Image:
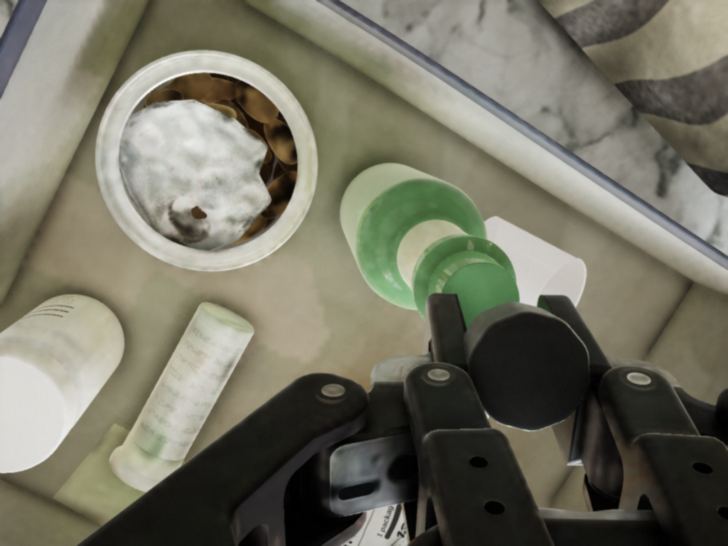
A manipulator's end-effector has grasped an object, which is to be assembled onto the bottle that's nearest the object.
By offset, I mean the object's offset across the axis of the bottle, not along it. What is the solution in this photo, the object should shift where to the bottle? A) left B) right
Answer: B
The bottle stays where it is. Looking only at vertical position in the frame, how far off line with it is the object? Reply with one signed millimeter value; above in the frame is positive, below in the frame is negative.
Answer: -3.4 mm
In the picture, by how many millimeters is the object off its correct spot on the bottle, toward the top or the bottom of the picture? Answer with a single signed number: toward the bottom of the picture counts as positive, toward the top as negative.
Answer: +3.4 mm
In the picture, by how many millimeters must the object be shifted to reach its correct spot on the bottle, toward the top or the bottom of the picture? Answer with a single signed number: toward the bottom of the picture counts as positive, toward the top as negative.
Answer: -3.4 mm
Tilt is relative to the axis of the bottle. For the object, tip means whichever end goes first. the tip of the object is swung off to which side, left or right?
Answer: right
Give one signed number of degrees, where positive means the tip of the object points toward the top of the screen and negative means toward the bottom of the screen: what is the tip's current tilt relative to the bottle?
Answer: -6.4
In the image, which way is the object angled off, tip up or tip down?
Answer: Tip down
